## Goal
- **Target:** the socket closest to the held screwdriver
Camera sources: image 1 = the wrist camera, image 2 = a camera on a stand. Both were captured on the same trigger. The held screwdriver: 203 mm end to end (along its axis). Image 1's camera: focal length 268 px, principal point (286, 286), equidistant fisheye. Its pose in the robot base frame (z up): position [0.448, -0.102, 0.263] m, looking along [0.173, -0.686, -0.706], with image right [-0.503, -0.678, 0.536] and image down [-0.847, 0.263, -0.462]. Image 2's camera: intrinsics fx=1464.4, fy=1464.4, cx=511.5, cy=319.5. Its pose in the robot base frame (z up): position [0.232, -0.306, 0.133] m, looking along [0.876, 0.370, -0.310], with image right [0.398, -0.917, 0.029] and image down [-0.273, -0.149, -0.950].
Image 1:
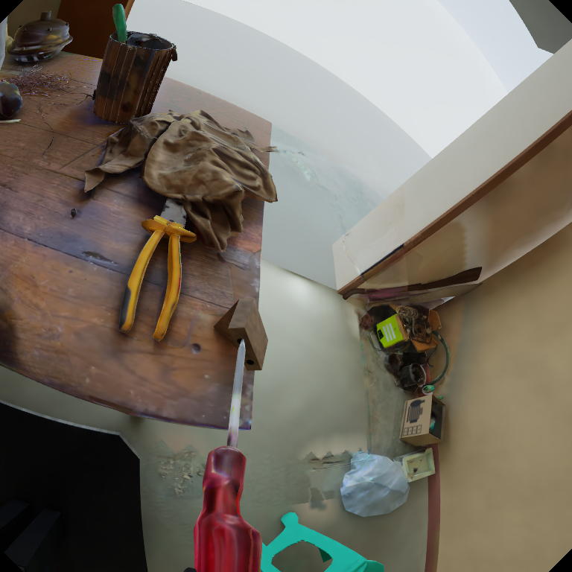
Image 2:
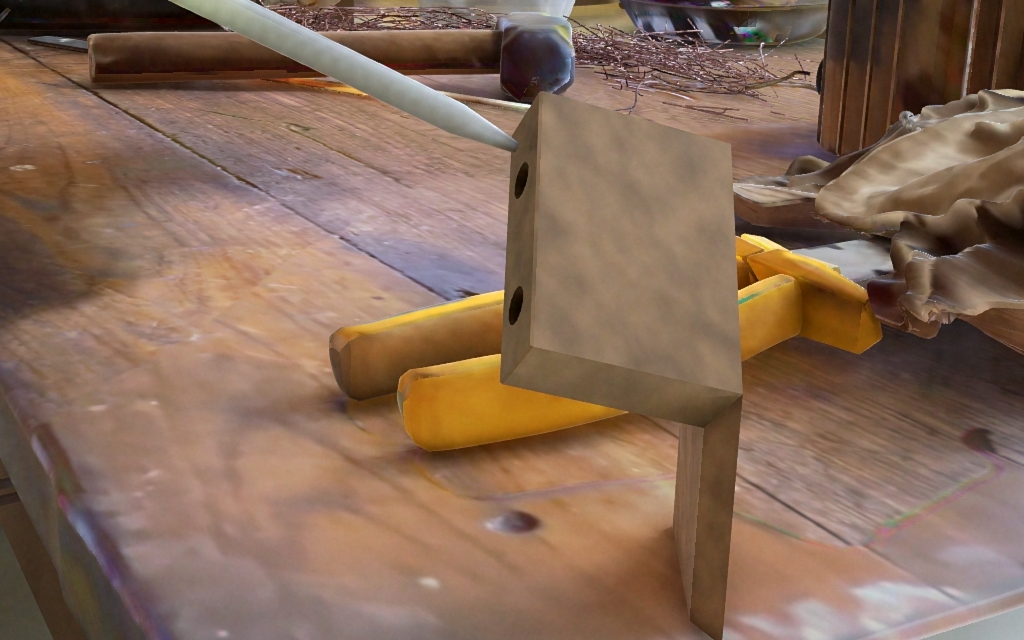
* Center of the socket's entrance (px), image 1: (241, 341)
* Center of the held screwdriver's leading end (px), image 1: (243, 340)
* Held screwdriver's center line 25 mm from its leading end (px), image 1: (239, 361)
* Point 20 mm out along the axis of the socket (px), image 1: (235, 360)
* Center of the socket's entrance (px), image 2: (521, 180)
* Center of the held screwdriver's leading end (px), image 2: (516, 147)
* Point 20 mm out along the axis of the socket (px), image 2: (413, 151)
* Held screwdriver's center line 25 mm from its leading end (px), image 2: (389, 86)
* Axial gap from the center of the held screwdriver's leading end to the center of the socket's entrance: 2.5 mm
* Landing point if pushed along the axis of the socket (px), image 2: (529, 151)
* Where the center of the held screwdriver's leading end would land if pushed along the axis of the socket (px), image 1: (243, 337)

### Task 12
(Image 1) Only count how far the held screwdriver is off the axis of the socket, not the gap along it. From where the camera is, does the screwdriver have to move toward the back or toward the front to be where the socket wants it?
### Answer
back

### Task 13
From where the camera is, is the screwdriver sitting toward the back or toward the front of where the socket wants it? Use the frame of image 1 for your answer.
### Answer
front

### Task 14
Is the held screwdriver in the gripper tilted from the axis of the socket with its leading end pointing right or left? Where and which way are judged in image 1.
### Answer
Left

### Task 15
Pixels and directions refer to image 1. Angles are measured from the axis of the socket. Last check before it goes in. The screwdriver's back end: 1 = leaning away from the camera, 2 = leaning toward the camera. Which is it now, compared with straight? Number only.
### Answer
2

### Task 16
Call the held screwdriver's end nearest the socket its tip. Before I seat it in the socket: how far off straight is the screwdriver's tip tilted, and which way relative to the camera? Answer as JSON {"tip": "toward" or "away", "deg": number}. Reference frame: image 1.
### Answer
{"tip": "away", "deg": 9}
